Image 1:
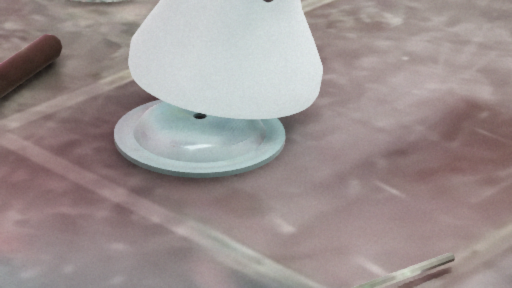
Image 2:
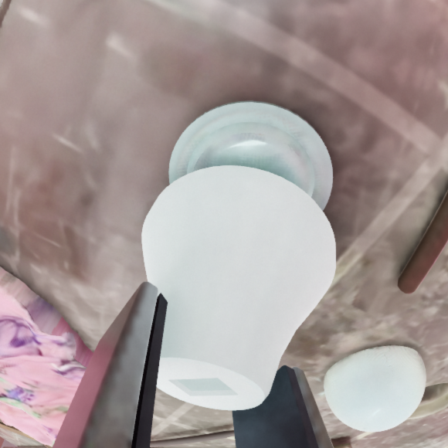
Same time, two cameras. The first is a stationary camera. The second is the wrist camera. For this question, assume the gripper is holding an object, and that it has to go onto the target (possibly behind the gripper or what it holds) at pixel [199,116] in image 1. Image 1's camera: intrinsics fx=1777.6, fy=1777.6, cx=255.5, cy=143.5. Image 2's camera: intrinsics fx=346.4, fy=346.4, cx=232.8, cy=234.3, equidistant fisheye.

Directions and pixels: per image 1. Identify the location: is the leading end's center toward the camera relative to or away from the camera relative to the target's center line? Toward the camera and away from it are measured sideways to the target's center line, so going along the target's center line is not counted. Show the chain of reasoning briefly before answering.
Image 1: leading end at (223, 79), target at (199, 116)
Image 2: leading end at (240, 245), target at (249, 191)
Let g be the gap along the axis, d the offset away from image 1's camera, and s the offset to the right in image 1
s ≈ 6.9 mm
In image 1 it looks 11.0 mm out along the axis: 0.9 g + 0.44 d = 11.0
In image 2 it looks 16.6 mm out along the axis: 0.51 g + 0.81 d + 0.29 s = 16.6
Solving: g = 4.9 mm, d = 14.9 mm
So: Away
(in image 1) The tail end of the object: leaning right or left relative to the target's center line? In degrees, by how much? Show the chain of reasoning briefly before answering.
Leading end at (223, 79)
20 mm back along its center line: (233, 17)
If it were straight, that would be at (224, 18)
The difference has a component of 8.8 px right
At about 3.38 px/mm, that's 8.8 / 3.38 = 2.6 mm
Its tail end leans asin(2.6 / 20) = 7° that way, so its leading end points left
So: Right, 7 degrees
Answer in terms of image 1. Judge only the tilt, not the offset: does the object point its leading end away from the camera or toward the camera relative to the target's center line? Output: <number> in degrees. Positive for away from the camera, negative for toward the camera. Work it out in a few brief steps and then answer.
Leading end at (223, 79)
20 mm back along its center line: (233, 17)
If it were straight, that would be at (224, 18)
The difference has a component of 1.2 px away from the camera
At about 1.33 px/mm, that's 1.2 / 1.33 = 0.9 mm
Its tail end leans asin(0.9 / 20) = 3° that way, so its leading end points toward the camera
So: -3
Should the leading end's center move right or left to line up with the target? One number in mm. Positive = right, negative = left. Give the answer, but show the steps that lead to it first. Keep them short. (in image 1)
Leading end at (223, 79), target at (199, 116)
Gap along the axis ≈ 4.9 mm
Pushed straight on, it lands at (223, 94)
Its miss has a component of 23.2 px right
Scale that way ≈ 3.36 px/mm
Offset = 23.2 / 3.36 = 6.9 mm
So: -6.9
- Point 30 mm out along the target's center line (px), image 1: (200, 22)
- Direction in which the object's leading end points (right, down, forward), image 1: [-0.15, 0.90, 0.41]
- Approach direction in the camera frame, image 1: [-0.02, 0.89, 0.46]
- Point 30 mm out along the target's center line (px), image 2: (243, 260)
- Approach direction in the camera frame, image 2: [0.08, -0.61, 0.79]
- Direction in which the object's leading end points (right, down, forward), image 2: [0.19, -0.66, 0.73]
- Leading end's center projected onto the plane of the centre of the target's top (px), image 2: (241, 235)
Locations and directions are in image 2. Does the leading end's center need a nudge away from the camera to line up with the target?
No
